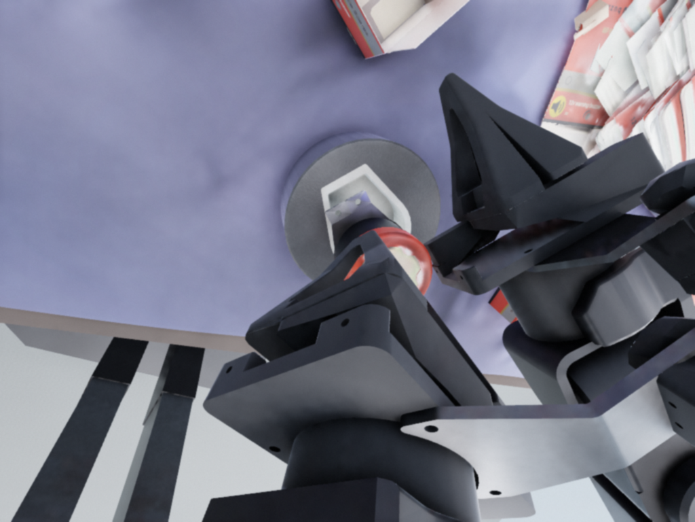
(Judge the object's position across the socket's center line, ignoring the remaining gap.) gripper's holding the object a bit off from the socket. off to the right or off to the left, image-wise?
to the left
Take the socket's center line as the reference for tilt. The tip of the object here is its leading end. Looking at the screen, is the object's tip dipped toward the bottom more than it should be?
Yes
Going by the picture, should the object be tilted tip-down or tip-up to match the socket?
tip-up
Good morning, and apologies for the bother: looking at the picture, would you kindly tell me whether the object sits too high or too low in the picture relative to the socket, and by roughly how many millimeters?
Too low, by 1.2 mm
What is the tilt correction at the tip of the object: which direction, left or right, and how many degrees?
Left, 3°
